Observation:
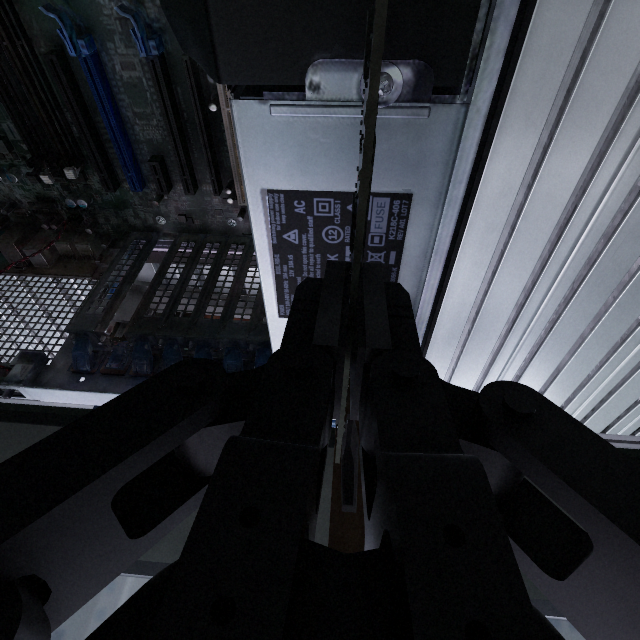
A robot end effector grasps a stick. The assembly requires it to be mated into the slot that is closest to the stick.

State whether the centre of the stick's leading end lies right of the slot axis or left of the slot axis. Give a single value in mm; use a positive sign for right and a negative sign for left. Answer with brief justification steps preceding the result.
Leading end at [339, 426], slot at [349, 458]
Gap along the axis ≈ 6.0 mm
Pushed straight in, it lands at [338, 433]
Its miss has a component of 13.1 px left
Scale that way ≈ 2.6 px/mm
Offset = 13.1 / 2.6 = 5.0 mm
Answer: -5.0
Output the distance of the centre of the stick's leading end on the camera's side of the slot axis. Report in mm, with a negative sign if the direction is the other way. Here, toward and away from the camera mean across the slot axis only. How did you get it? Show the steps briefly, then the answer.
Leading end at [339, 426], slot at [349, 458]
Gap along the axis ≈ 6.0 mm
Pushed straight in, it lands at [338, 433]
Its miss has a component of 24.5 px away from the camera
Scale that way ≈ 2.47 px/mm
Offset = 24.5 / 2.47 = 9.9 mm
Answer: -9.9
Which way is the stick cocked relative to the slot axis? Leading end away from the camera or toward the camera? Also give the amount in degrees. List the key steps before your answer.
Leading end at [339, 426]
50 mm back along its center line: [347, 331]
If it were straight, that would be at [343, 345]
The difference has a component of 14.5 px away from the camera
At about 2.63 px/mm, that's 14.5 / 2.63 = 5.5 mm
Its back end leans asin(5.5 / 50) = 6° that way, so its leading end points toward the camera
Answer: Toward, 6 degrees
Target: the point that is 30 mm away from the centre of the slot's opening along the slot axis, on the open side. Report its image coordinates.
[354, 420]
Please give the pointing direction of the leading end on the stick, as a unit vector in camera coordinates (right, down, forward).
[-0.02, 0.74, 0.67]
